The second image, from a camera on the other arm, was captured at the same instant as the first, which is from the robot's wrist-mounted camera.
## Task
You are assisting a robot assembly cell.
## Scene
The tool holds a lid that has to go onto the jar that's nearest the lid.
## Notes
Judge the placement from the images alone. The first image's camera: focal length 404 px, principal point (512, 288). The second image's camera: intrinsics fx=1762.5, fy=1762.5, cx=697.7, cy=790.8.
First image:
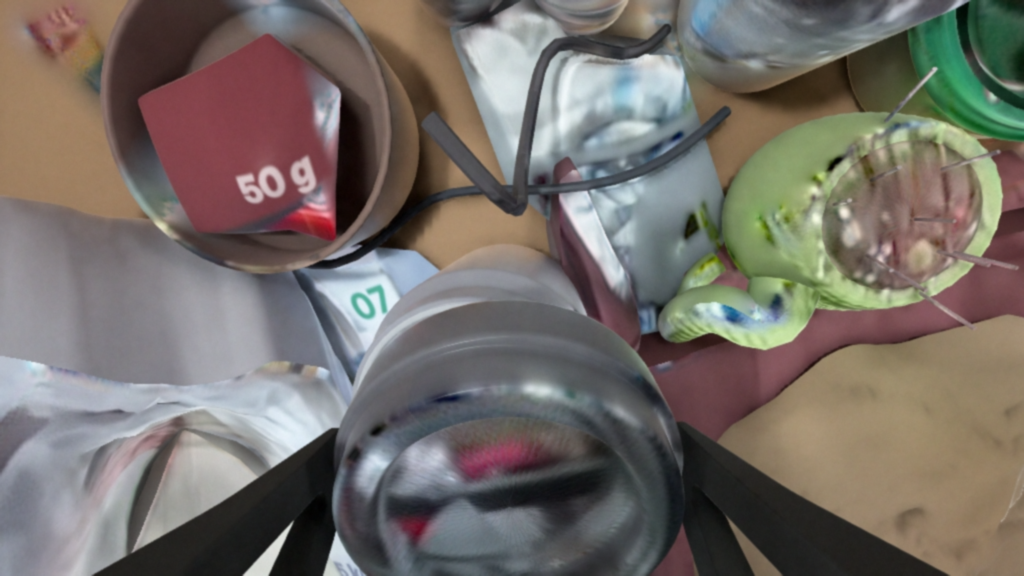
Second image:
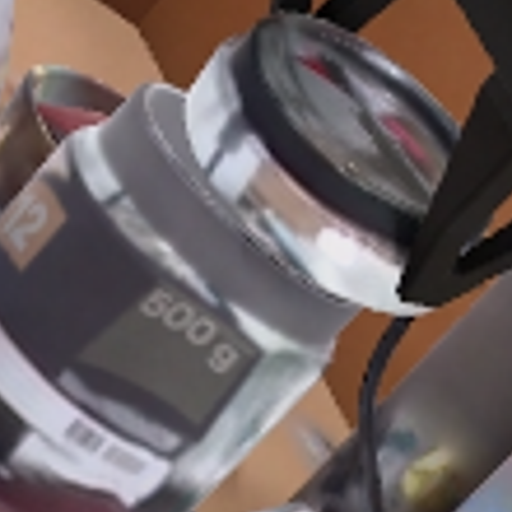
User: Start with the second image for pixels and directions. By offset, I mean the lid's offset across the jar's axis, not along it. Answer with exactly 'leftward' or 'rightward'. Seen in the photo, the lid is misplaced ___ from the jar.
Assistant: rightward
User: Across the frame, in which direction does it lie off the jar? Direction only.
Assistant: right
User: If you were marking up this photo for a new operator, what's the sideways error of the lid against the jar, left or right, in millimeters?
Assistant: Right, 12.4 mm
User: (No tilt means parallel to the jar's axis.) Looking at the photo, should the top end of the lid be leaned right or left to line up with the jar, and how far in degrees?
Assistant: Right, 5°
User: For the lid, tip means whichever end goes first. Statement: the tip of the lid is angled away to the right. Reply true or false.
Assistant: true
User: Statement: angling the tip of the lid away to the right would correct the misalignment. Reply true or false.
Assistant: false
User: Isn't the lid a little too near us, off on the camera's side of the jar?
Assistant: Yes
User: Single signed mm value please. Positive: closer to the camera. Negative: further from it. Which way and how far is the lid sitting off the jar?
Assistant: 5.3
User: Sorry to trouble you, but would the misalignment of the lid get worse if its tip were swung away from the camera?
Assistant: Yes
